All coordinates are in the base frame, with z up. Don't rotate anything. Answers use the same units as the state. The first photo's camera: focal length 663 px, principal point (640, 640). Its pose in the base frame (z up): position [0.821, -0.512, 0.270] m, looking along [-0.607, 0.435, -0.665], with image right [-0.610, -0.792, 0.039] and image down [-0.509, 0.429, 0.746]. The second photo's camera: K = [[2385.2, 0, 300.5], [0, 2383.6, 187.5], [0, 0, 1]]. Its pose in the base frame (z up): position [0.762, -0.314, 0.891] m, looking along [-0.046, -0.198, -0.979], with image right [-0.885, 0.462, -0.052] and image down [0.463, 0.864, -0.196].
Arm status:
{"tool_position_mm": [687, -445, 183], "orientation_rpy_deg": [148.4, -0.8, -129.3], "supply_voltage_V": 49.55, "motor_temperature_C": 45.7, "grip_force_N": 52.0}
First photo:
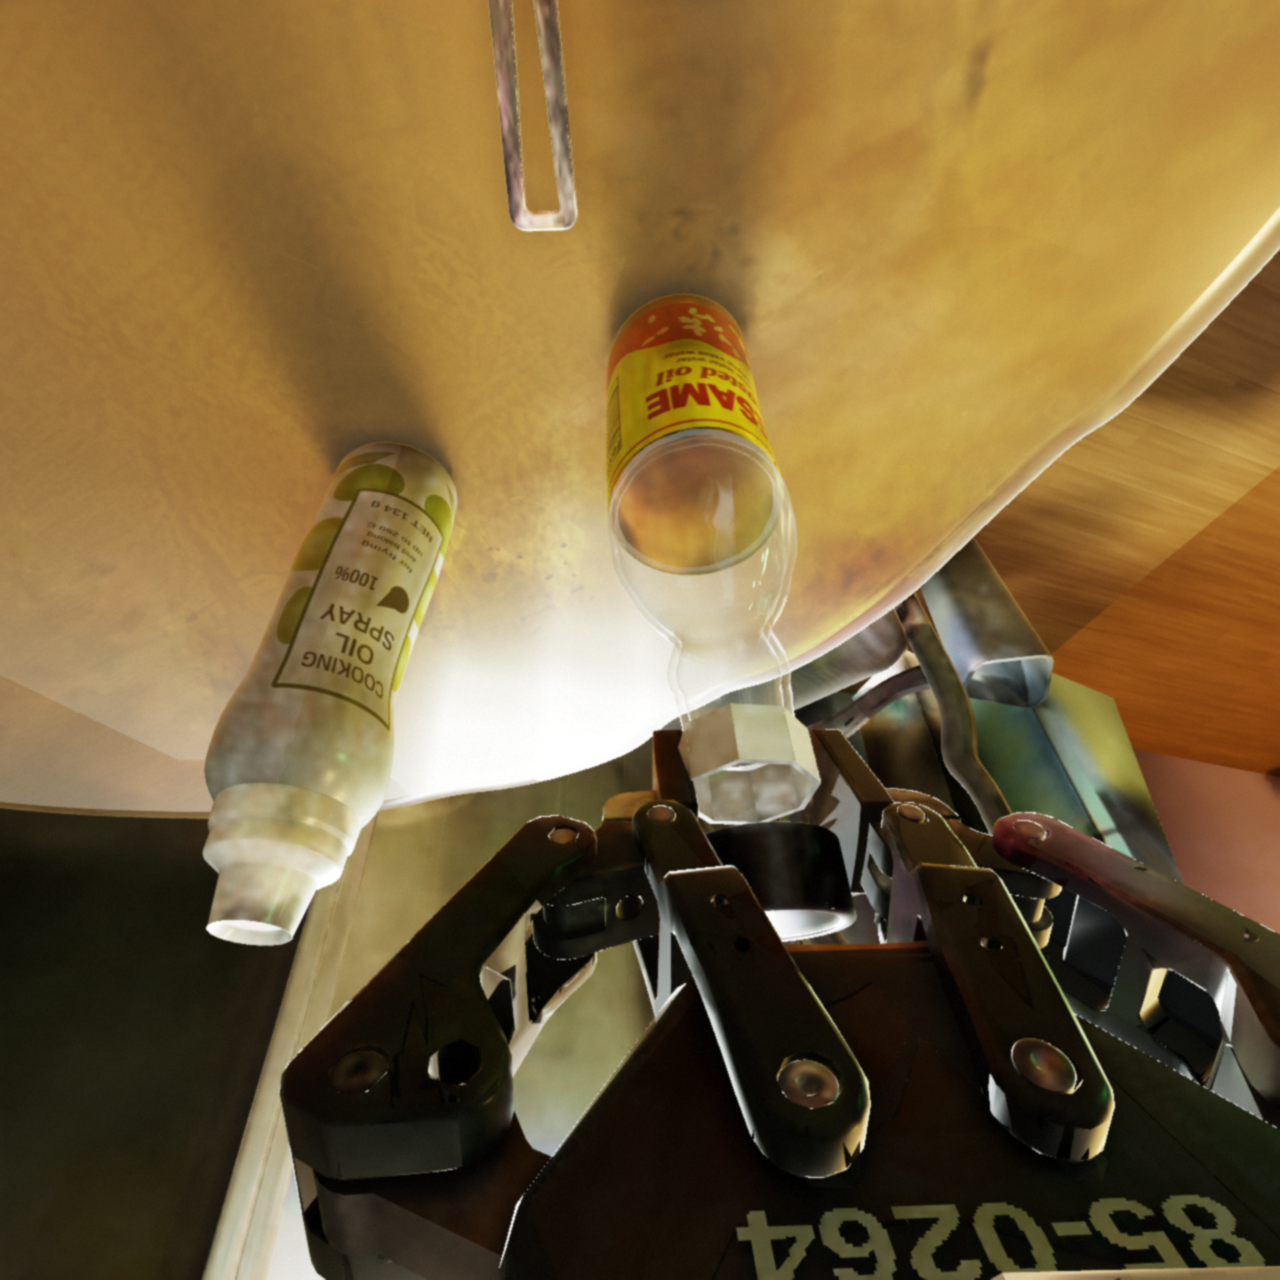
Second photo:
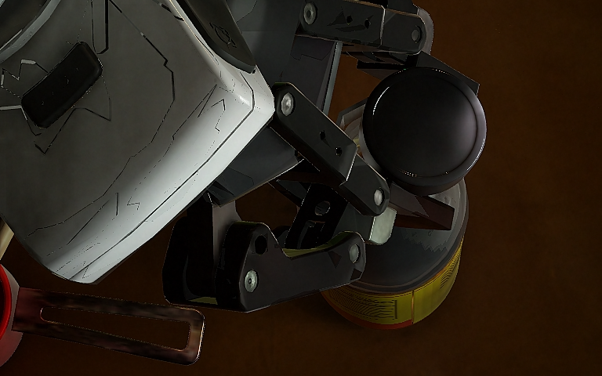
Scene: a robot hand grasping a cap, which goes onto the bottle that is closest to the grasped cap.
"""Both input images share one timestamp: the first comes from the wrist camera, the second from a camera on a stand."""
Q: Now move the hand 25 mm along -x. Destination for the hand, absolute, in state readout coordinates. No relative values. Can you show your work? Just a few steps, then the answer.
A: Now at [687, -445, 183]
Move by [-25, 0, 0]
x: 687 - 25 = 662
y: -445 + 0 = -445
z: 183 + 0 = 183
Answer: [662, -445, 183]
